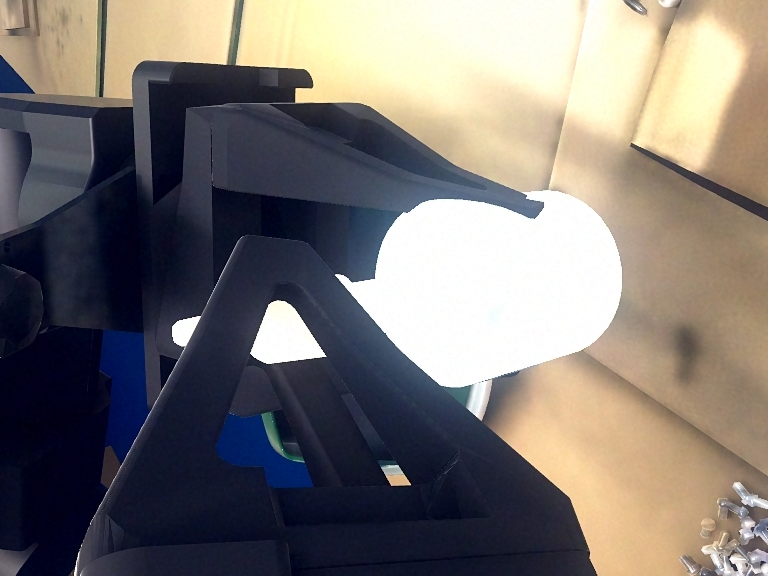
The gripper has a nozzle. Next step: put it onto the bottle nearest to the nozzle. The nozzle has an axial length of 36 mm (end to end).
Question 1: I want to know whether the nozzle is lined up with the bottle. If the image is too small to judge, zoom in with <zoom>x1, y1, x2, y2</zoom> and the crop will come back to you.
<zoom>110, 150, 480, 520</zoom>
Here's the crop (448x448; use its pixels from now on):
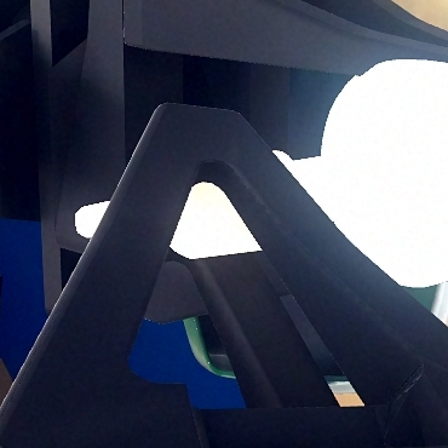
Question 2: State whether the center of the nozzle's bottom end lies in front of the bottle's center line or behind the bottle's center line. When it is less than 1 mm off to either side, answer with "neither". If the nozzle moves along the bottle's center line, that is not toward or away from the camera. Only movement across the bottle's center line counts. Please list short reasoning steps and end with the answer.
Leading end at [280, 198], bottle at [289, 196]
Gap along the axis ≈ 3.5 mm
Pushed straight on, it lands at [297, 195]
Its miss has a component of 7.5 px toward the viewer
Scale that way ≈ 3.1 px/mm
Offset = 7.5 / 3.1 = 2.4 mm
So: In front
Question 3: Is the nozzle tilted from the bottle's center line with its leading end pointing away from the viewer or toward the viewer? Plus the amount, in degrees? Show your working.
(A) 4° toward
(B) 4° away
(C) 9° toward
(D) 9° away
Leading end at [280, 198]
30 mm back along its center line: [115, 218]
If it were straight, that would be at [122, 229]
The difference has a component of 5.9 px away from the viewer
At about 2.52 px/mm, that's 5.9 / 2.52 = 2.3 mm
Its back end leans asin(2.3 / 30) = 4° that way, so its leading end points toward the viewer
So: A
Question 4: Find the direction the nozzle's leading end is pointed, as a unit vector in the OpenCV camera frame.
[0.84, -0.09, 0.53]
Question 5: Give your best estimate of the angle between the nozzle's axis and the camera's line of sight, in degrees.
61
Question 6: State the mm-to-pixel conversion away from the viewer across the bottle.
3.1
